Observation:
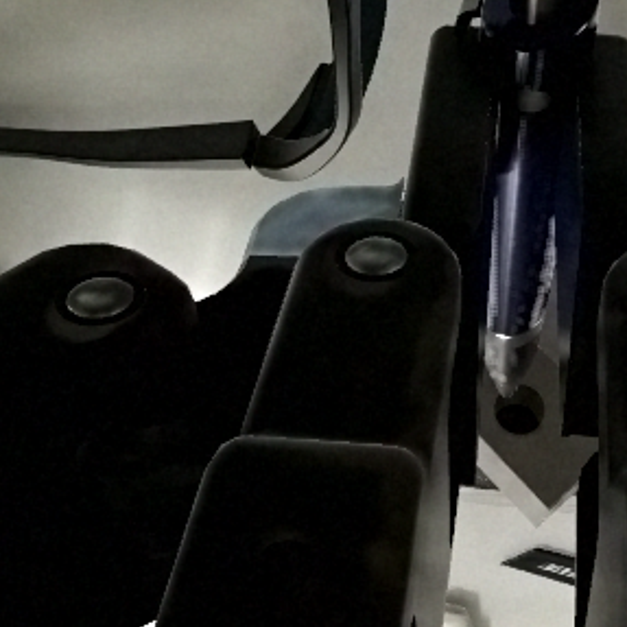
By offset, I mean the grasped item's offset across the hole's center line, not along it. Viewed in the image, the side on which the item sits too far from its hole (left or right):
Left

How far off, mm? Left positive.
3.7 mm

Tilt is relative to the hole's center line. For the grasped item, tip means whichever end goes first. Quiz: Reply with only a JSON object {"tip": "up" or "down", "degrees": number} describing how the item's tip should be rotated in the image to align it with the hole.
{"tip": "up", "degrees": 3}
